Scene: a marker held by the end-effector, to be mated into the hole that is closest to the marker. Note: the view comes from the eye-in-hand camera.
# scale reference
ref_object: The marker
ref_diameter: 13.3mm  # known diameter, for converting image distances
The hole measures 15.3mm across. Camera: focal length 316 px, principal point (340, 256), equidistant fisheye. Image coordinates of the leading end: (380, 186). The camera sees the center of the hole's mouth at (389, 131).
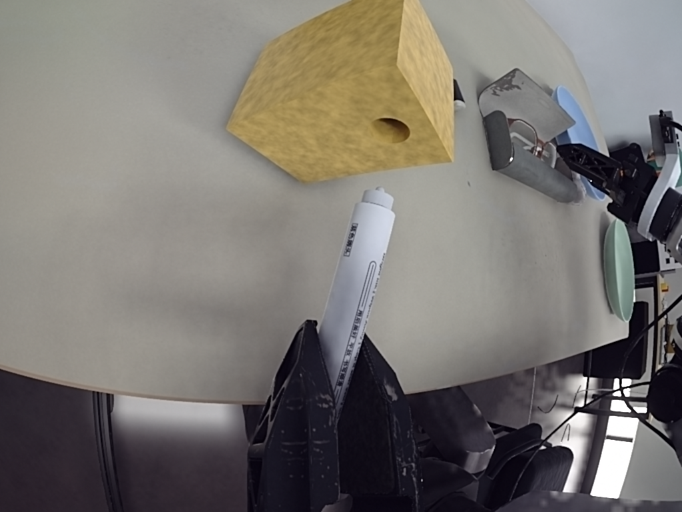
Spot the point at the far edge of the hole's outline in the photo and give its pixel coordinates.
(387, 143)

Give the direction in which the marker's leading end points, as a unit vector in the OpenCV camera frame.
[0.27, -0.96, 0.11]

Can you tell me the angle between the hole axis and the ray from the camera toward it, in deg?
52°

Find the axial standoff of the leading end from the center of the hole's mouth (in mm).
25 mm

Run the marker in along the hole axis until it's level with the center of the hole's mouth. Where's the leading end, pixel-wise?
(389, 125)

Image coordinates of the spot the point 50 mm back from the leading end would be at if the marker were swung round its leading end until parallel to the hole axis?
(354, 347)

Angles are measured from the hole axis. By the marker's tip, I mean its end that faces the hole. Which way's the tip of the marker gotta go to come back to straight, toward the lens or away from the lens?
Away

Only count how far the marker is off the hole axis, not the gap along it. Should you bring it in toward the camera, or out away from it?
Out away from it
